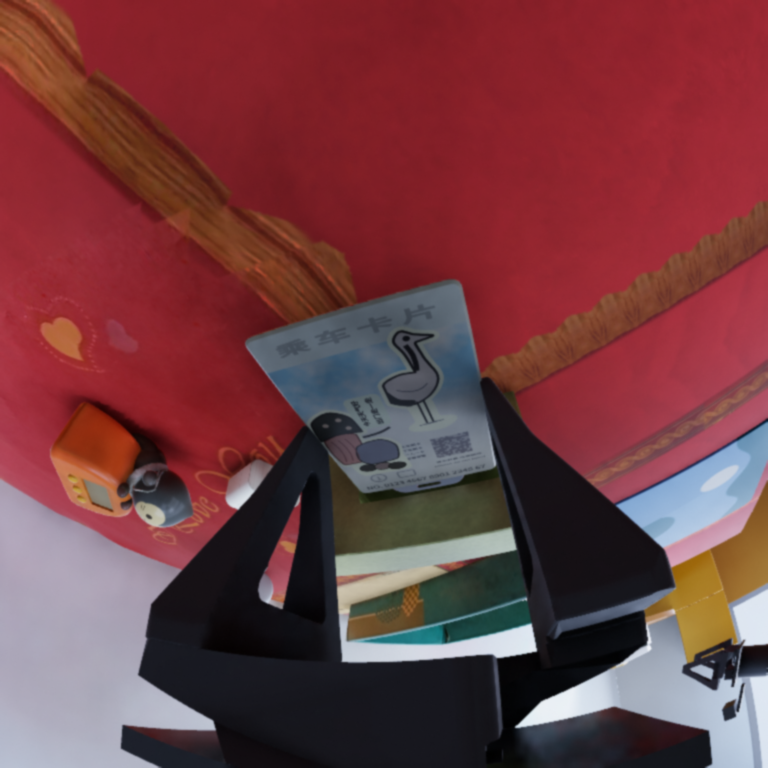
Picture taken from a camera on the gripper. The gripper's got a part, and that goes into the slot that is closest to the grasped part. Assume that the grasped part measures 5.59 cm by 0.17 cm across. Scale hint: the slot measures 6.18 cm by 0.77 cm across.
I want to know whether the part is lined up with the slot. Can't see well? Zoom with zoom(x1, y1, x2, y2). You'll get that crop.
zoom(210, 280, 580, 650)
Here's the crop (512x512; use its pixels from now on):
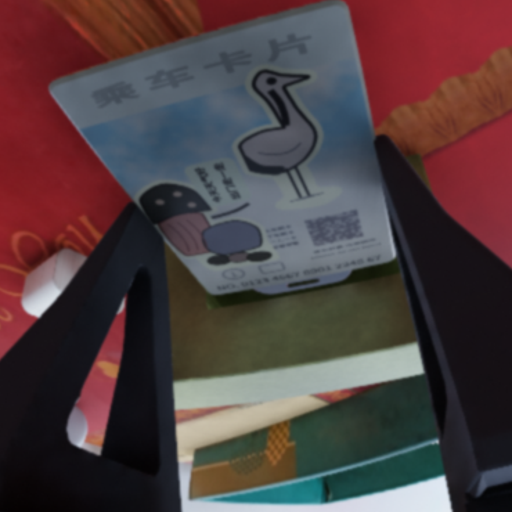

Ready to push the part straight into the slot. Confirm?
No. Shift the part 2 mm away from the viewer. Then slide it straight in.
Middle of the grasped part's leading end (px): x=305, y=287
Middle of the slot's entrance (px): x=301, y=282
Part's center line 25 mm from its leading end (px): x=286, y=247
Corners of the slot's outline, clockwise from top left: x=205, y=288, x=400, y=250, x=405, y=271, x=205, y=309
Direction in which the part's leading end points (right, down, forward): [0.30, 0.63, 0.71]
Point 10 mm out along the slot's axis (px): x=294, y=266
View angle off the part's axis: 27.9°
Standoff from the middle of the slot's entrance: 0 mm
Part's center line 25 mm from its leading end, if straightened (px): x=286, y=244
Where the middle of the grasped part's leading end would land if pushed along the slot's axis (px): x=306, y=287
